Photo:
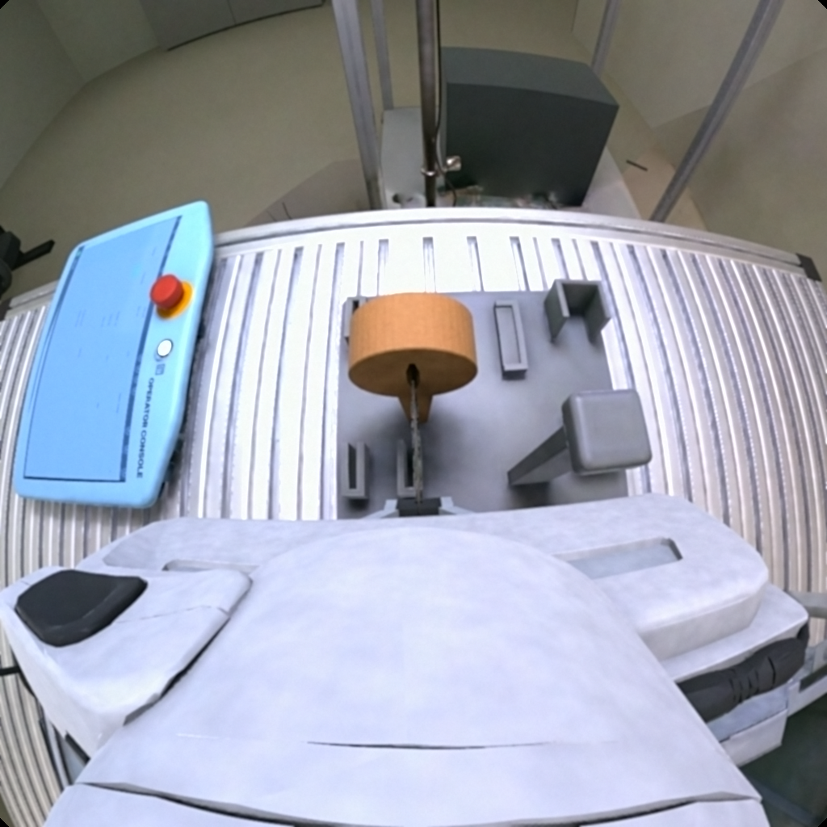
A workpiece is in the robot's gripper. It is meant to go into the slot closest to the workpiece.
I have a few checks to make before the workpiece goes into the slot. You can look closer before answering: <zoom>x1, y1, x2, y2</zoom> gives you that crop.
<zoom>270, 310, 490, 530</zoom>
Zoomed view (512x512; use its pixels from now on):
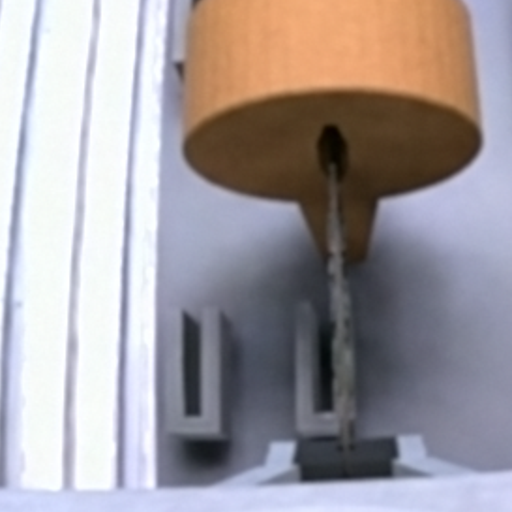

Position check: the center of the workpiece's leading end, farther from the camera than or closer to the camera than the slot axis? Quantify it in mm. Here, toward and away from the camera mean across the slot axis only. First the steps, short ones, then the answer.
Leading end at (335, 187), slot at (333, 155)
Gap along the axis ≈ 1.7 mm
Pushed straight in, it lands at (334, 180)
Its miss has a component of 24.8 px farther from the camera
Scale that way ≈ 1.66 px/mm
Offset = 24.8 / 1.66 = 14.9 mm
Answer: farther, 14.9 mm

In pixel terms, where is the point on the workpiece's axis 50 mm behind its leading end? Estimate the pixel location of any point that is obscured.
(347, 410)

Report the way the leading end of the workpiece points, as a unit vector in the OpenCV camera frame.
[-0.05, -0.96, 0.29]

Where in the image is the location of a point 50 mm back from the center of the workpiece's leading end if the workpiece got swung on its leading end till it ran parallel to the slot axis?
(342, 410)
